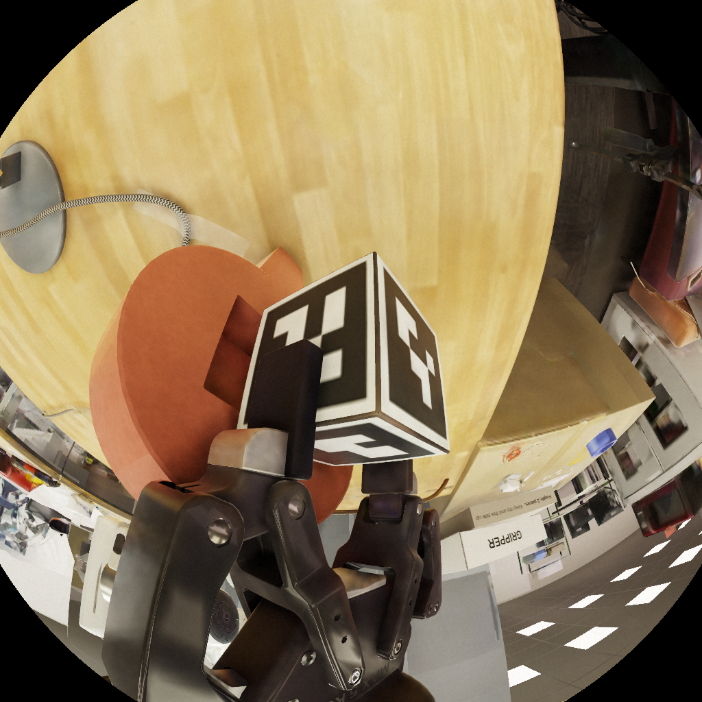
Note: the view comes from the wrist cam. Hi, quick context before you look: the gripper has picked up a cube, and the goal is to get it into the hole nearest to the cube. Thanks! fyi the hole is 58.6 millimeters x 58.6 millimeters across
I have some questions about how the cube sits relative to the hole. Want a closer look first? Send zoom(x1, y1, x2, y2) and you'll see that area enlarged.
zoom(130, 220, 530, 620)
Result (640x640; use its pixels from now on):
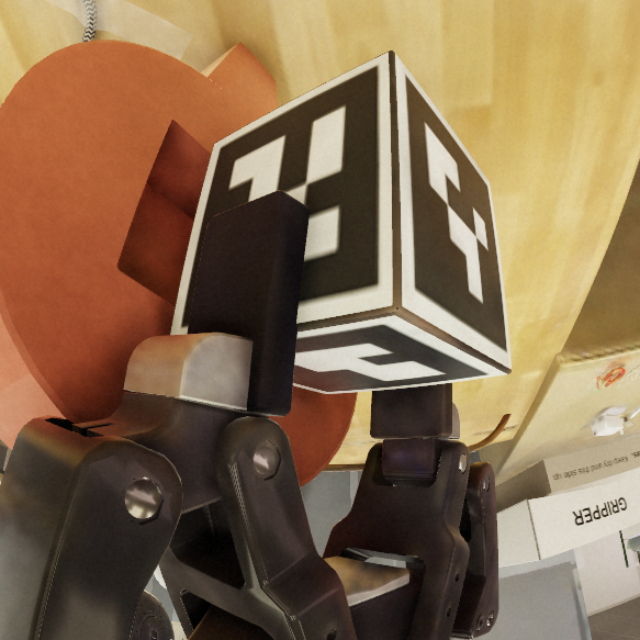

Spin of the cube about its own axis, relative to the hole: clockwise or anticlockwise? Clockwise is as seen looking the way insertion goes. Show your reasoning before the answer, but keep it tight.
Across its leading end, its midline runs from (257, 376) to (281, 191)
Matched to the hole, that would run from (246, 372) to (289, 198)
So it's rolled about 8° anticlockwise
Answer: Anticlockwise

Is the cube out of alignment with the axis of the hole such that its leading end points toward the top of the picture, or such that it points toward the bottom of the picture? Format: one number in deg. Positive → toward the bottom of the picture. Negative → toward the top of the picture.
-8

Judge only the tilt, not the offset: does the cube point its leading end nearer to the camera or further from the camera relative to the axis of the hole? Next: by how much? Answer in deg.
11° further
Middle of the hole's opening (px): (224, 241)
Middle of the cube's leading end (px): (269, 276)
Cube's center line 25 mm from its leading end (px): (342, 256)
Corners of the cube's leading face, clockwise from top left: (212, 142), (335, 230), (326, 394), (165, 347)
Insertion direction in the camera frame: [-0.83, 0.45, 0.33]
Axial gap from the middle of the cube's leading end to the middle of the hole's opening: 8.2 mm
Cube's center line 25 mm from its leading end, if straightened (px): (343, 238)
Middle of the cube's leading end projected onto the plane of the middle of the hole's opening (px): (247, 287)
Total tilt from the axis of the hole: 14°
